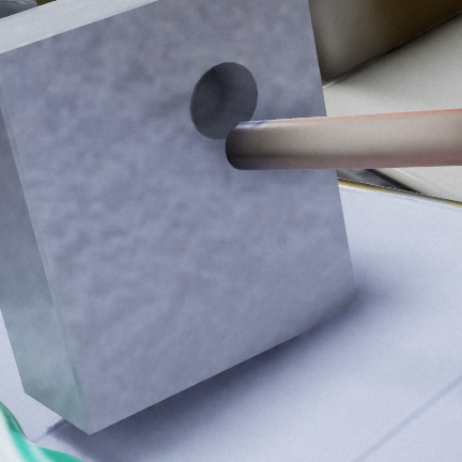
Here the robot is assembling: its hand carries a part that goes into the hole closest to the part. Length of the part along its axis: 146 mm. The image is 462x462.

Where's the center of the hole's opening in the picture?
(224, 101)

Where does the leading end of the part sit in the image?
(242, 146)

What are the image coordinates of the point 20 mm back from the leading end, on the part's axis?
(326, 142)

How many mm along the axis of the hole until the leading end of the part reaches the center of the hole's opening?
3.1 mm

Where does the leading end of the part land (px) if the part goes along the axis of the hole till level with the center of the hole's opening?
(232, 143)

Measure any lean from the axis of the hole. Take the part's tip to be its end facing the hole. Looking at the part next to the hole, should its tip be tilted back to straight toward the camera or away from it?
Its tip should be tilted back away from the camera.

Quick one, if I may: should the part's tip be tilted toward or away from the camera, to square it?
Away

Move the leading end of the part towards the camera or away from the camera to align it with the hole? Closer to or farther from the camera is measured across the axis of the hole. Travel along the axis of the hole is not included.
Towards

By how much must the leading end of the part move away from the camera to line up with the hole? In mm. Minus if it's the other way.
-3.8

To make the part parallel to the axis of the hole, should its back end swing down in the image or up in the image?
Down

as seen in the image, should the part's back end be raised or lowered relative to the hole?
it should be lowered.

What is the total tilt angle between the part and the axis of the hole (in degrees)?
14
